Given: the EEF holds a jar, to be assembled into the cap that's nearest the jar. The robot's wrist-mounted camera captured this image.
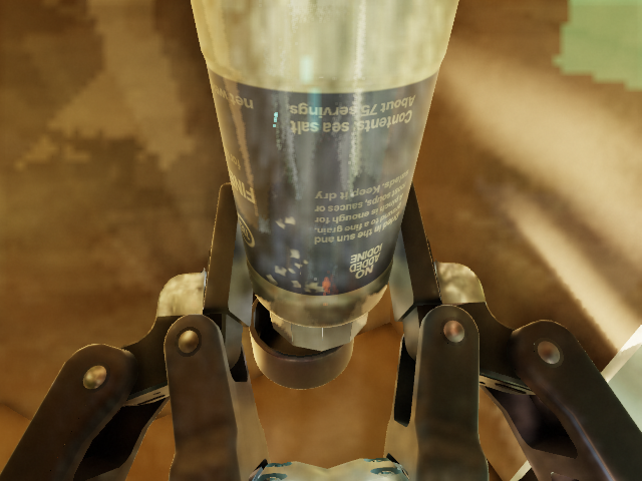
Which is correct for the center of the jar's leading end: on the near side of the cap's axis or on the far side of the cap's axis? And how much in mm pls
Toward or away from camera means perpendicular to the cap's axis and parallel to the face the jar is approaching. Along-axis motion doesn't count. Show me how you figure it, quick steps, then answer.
Leading end at (318, 303), cap at (302, 312)
Gap along the axis ≈ 9.6 mm
Pushed straight in, it lands at (318, 320)
Its miss has a component of 7.8 px to the near side
Scale that way ≈ 1.94 px/mm
Offset = 7.8 / 1.94 = 4.0 mm
Answer: 4.0 mm to the near side

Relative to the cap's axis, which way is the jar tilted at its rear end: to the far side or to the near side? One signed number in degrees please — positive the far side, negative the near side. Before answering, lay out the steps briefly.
If it were straight, the jar would be seen about 43° from end-on
It's seen about 35° from end-on
Its rear end leans 43 - 35 = 8° to the near side, so its leading end points to the far side
Answer: -8
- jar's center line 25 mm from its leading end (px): (319, 258)
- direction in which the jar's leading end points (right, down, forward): [-0.01, 0.73, 0.69]
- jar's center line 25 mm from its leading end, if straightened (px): (318, 251)
